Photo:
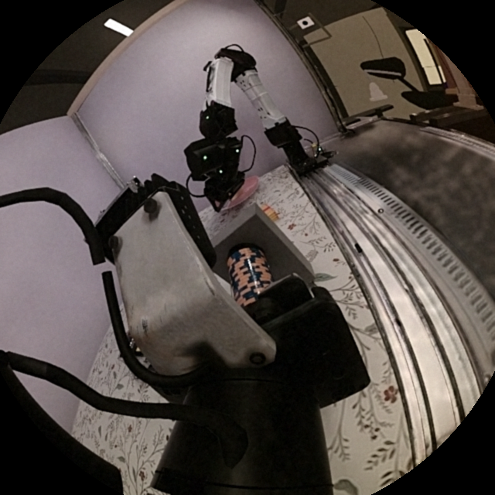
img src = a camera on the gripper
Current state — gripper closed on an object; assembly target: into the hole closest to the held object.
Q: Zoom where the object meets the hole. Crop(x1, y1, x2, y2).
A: crop(190, 210, 290, 310)
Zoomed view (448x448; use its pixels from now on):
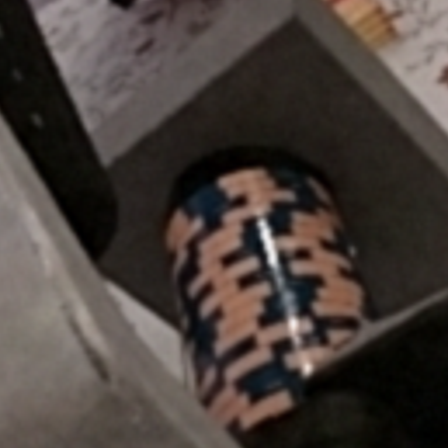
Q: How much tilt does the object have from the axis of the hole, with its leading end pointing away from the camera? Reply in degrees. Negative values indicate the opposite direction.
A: -6
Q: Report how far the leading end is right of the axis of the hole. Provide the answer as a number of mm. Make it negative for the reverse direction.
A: -0.1
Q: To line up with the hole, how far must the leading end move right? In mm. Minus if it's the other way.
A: +0.1
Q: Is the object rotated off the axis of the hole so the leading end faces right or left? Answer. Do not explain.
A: Left
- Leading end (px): (251, 234)
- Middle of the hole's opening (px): (252, 218)
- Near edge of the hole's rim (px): (254, 145)
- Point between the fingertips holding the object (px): (312, 401)
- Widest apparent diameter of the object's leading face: 174 px
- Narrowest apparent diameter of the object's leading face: 118 px
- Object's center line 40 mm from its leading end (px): (295, 375)
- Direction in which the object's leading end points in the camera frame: [-0.22, -0.64, 0.73]
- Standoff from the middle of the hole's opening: 6.0 mm
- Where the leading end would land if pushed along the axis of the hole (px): (252, 217)
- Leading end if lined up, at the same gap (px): (252, 235)
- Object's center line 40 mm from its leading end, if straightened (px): (247, 366)
